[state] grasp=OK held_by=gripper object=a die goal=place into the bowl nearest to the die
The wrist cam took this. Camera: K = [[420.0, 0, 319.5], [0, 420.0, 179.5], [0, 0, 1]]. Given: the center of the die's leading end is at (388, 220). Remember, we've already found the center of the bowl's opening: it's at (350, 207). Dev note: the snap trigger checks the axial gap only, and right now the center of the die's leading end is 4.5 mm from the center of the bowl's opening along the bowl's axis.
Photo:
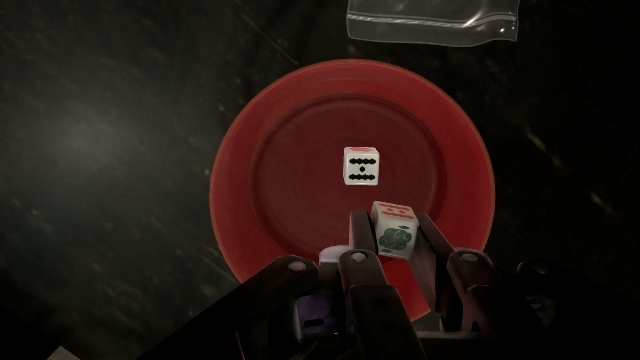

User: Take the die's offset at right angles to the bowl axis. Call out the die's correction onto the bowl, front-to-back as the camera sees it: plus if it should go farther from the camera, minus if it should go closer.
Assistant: -8.7 mm
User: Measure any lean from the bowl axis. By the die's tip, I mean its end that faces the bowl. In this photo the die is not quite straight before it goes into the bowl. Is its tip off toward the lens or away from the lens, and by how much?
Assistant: Toward the lens, 5°
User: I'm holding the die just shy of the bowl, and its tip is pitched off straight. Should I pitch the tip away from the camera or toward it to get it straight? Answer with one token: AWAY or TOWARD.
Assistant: AWAY
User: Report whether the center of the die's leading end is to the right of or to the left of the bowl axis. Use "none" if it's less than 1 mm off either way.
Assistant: right
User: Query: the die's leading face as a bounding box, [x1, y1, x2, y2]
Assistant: [365, 199, 412, 241]
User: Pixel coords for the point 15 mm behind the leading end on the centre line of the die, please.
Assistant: (394, 237)
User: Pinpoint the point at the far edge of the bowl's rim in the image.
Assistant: (390, 326)
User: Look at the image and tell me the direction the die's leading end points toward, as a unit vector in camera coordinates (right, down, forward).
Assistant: [-0.01, -0.32, 0.95]
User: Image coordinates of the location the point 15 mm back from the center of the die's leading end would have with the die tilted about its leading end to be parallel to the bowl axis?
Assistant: (394, 234)
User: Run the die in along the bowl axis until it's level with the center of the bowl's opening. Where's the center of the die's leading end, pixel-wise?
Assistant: (386, 217)
